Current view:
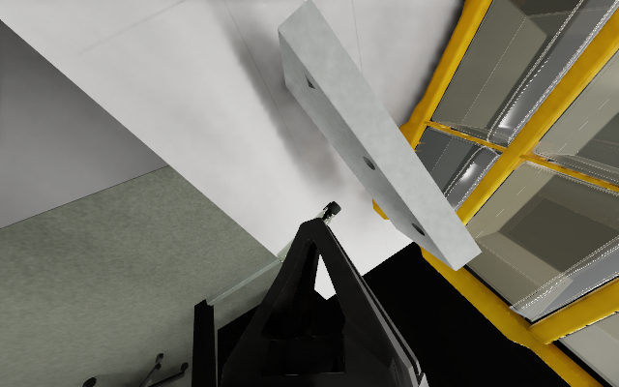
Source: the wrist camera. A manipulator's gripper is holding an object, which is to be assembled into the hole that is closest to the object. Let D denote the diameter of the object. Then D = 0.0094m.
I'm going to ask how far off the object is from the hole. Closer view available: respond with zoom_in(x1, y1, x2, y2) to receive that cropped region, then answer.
zoom_in(290, 130, 410, 250)
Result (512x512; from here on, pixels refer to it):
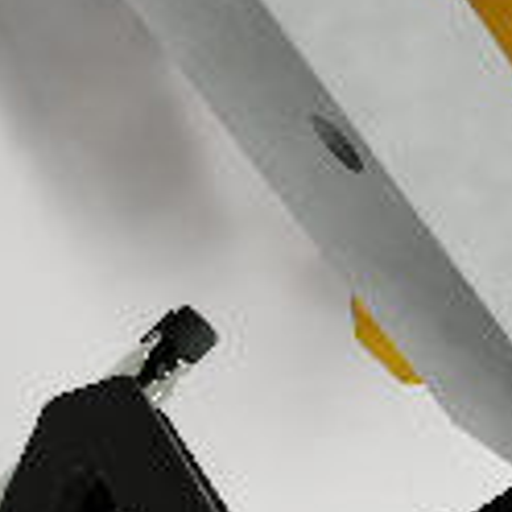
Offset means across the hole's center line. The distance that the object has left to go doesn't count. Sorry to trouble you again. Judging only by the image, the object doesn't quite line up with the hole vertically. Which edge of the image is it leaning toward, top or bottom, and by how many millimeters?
Bottom, 7.9 mm
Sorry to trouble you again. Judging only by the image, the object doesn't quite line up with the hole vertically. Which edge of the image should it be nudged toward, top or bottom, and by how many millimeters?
Top, 7.9 mm
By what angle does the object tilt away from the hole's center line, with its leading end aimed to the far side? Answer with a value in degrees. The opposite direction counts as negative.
8
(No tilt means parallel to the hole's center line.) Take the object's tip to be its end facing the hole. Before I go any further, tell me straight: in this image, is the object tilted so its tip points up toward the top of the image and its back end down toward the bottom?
Yes
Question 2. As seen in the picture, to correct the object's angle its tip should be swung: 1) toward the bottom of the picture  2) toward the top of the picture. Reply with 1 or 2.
1
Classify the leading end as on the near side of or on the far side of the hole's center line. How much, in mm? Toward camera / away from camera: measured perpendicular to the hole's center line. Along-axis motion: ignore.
far side, 4.0 mm
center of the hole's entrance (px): (336, 143)
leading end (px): (202, 321)
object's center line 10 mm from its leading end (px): (156, 366)
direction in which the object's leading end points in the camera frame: [0.72, -0.69, 0.08]
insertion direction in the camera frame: [0.77, -0.64, -0.07]
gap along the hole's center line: 31.9 mm
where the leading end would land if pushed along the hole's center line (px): (366, 187)
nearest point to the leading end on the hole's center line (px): (169, 280)
